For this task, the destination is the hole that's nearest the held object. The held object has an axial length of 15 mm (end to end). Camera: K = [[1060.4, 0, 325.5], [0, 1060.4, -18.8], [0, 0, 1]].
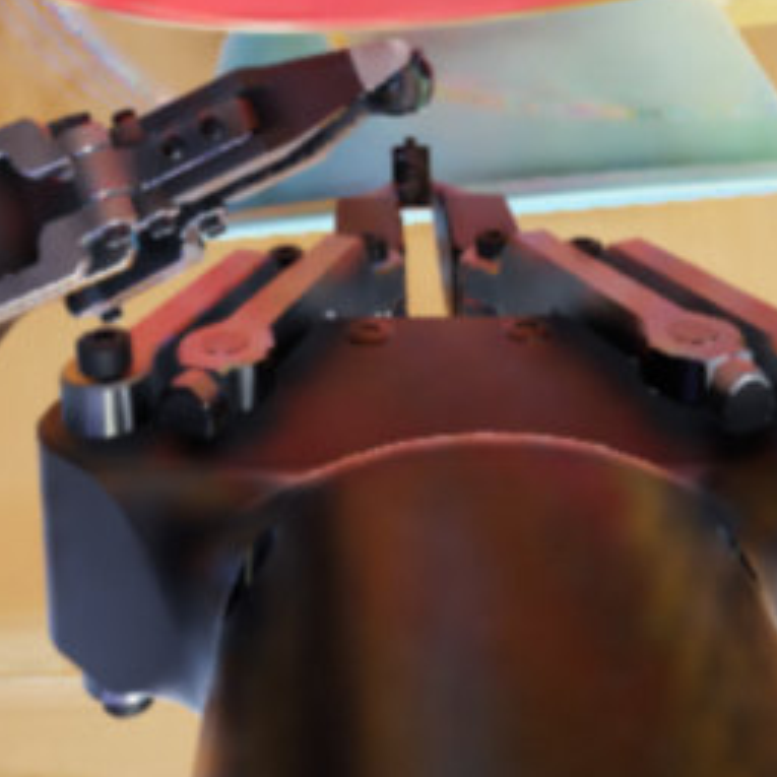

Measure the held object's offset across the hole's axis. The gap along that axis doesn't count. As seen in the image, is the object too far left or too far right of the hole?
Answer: Too far right
